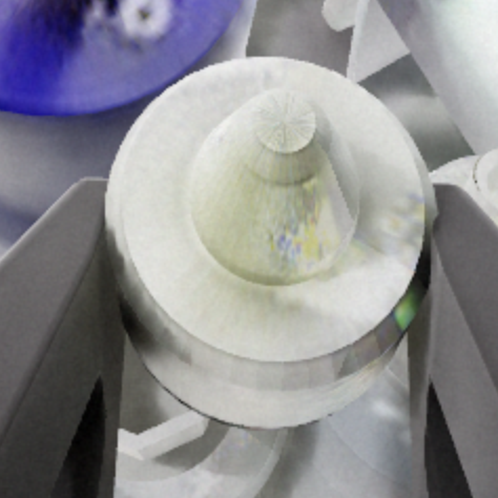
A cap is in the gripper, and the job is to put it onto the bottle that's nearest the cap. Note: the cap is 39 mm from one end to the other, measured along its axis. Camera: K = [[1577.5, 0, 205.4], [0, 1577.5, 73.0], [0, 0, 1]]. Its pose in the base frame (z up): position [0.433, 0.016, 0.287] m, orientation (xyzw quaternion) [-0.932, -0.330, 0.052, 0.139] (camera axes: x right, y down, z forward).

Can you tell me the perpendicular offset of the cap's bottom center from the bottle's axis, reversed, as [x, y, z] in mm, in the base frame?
[-8.3, -8.1, 0.0]
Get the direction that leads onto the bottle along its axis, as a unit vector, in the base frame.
[0.00, 0.00, -1.00]
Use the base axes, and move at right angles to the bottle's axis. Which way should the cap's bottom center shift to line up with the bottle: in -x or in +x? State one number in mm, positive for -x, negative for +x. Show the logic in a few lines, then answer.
Move right ≈ -11.5 mm, along [0.78, 0.63, 0.00]
Move down in the image ≈ 1.1 mm, along [0.63, -0.78, 0.00]
x: -11.5 × 0.78 + 1.1 × 0.63 = -8.3 mm
=> 8.3
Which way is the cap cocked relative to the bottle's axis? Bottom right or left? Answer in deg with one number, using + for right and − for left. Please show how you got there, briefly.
Bottom at [260, 285]
30 mm back along its center line: [267, 164]
If it were straight, that would be at [274, 202]
The difference has a component of 5.6 px left
At about 16.69 px/mm, that's 5.6 / 16.69 = 0.3 mm
Its top leans asin(0.3 / 30) = 1° that way, so its bottom points right
=> 1
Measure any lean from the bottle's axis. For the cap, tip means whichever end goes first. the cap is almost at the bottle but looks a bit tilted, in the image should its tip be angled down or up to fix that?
its tip should be angled up.
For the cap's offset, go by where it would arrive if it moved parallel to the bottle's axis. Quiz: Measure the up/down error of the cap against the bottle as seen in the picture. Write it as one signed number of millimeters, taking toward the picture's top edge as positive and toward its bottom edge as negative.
+1.1 mm
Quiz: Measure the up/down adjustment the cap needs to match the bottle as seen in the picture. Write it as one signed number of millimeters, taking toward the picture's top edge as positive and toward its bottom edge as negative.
-1.1 mm
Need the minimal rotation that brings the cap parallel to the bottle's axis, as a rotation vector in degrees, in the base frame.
[3, 3, 0]
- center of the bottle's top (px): [135, 357]
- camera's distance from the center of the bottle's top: 16.1 cm
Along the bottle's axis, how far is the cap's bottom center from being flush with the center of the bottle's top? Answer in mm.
Can't tell exactly from nearly end-on: roughly 28 to 45 mm. A look from the side would help.
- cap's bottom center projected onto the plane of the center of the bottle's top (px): [250, 346]
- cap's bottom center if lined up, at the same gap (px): [111, 299]
